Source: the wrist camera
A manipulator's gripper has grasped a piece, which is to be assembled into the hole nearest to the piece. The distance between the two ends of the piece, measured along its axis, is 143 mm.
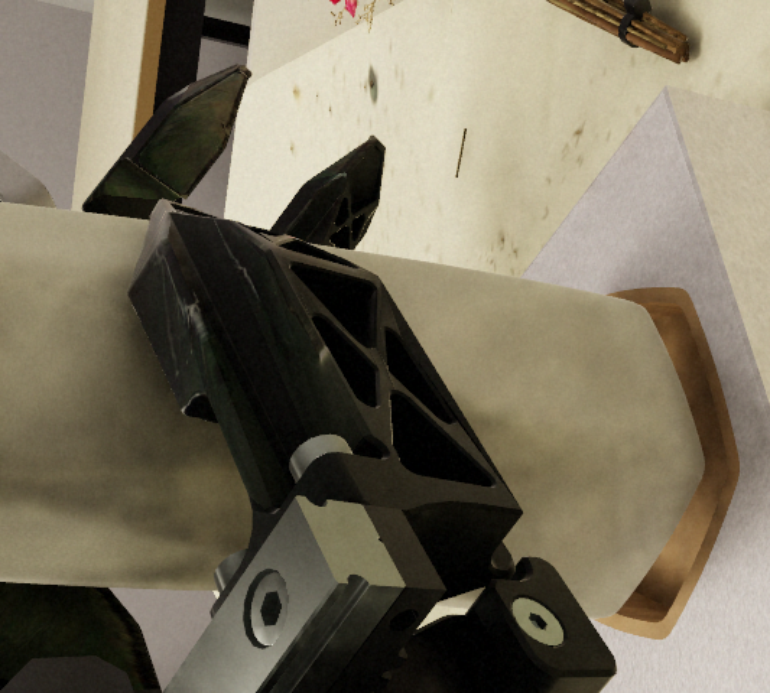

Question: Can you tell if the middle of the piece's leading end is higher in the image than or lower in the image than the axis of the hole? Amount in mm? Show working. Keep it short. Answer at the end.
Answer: Leading end at (563, 451), hole at (621, 456)
Gap along the axis ≈ 14.9 mm
Pushed straight in, it lands at (619, 454)
Its miss has a component of 1.5 px toward the top of the picture
Scale that way ≈ 4.39 px/mm
Offset = 1.5 / 4.39 = 0.3 mm
Answer: higher, 0.3 mm
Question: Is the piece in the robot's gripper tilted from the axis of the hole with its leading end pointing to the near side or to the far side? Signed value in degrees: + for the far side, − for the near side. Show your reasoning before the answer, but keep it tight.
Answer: If it were straight, the piece would be seen about 60° from end-on
It's seen about 38° from end-on
Its back end leans 60 - 38 = 22° to the near side, so its leading end points to the far side
Answer: 22
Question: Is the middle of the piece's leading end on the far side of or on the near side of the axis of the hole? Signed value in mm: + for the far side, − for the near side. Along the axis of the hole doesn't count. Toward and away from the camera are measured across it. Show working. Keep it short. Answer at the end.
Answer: Leading end at (563, 451), hole at (621, 456)
Gap along the axis ≈ 14.9 mm
Pushed straight in, it lands at (619, 454)
Its miss has a component of 1.7 px to the far side
Scale that way ≈ 2.37 px/mm
Offset = 1.7 / 2.37 = 0.7 mm
Answer: 0.7
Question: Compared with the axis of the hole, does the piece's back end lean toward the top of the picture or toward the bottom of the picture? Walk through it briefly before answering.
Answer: Leading end at (563, 451)
50 mm back along its center line: (397, 433)
If it were straight, that would be at (345, 441)
The difference has a component of 9.7 px toward the top of the picture
At about 5.22 px/mm, that's 9.7 / 5.22 = 1.9 mm
Its back end leans asin(1.9 / 50) = 2° that way, so its leading end points toward the bottom of the picture
Answer: up
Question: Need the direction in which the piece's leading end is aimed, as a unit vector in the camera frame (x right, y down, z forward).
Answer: [0.62, 0.15, 0.77]
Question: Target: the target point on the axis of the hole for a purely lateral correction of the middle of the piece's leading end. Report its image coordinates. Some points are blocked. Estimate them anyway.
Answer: (564, 453)
